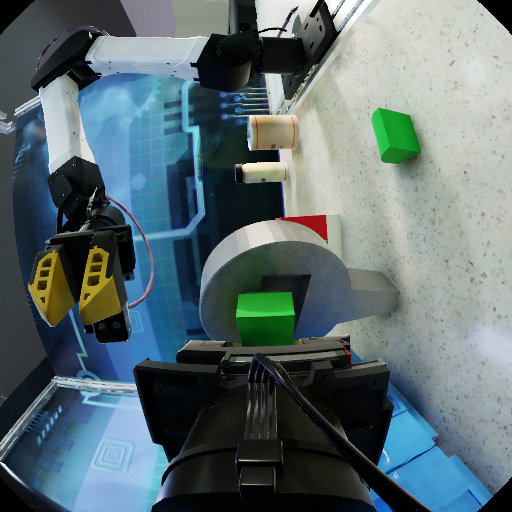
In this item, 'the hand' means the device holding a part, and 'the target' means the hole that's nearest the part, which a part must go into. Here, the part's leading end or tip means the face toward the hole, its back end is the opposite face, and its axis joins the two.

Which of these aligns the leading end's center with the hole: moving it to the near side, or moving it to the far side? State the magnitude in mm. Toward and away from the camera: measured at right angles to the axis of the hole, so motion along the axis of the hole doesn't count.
3 mm to the near side
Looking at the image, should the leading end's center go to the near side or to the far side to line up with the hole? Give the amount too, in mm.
3 mm to the near side
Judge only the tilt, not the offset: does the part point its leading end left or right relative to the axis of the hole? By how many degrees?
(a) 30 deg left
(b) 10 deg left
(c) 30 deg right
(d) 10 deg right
d
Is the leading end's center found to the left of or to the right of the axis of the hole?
Left
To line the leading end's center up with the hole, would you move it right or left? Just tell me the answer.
Right
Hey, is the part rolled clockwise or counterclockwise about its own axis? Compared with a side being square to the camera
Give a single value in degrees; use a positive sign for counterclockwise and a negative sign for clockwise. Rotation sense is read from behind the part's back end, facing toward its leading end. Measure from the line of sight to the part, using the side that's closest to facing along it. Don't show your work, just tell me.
+2
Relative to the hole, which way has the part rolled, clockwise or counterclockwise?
Counterclockwise
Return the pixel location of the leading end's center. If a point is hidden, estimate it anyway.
(267, 322)
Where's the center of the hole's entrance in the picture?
(279, 312)
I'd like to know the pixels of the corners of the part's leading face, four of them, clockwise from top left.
(243, 292), (286, 290), (285, 346), (252, 347)
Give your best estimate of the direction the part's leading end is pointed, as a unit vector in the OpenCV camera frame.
[0.02, -0.53, 0.85]
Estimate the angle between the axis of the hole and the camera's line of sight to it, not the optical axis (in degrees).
46
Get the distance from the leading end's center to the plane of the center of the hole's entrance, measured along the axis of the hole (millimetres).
3
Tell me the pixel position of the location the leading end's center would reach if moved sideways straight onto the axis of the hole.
(280, 315)
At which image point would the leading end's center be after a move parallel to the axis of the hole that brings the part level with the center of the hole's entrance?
(266, 319)
